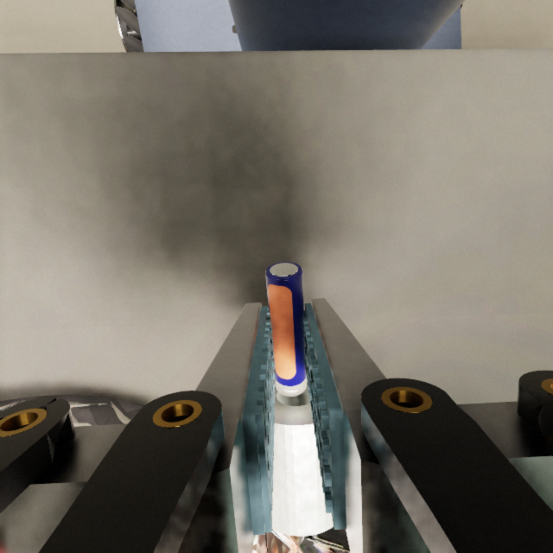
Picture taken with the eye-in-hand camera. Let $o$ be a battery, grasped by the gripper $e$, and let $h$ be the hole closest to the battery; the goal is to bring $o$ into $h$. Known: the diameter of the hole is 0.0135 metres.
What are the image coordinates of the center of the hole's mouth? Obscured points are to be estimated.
[296, 395]
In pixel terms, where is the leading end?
[291, 388]
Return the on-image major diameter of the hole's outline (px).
40
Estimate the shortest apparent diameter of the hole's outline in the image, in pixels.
21
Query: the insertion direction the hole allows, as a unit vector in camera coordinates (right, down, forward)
[0.05, 0.98, 0.20]
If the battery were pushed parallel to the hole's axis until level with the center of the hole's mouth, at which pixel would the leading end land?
[291, 396]
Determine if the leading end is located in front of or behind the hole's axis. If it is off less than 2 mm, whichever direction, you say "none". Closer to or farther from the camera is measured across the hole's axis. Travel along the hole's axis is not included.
none
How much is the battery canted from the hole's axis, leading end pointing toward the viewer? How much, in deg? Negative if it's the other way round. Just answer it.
-16
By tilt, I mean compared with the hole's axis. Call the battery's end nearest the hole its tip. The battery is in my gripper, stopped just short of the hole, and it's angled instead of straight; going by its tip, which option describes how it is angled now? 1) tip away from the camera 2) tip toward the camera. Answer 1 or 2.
1
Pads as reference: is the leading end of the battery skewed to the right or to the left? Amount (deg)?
0 degrees
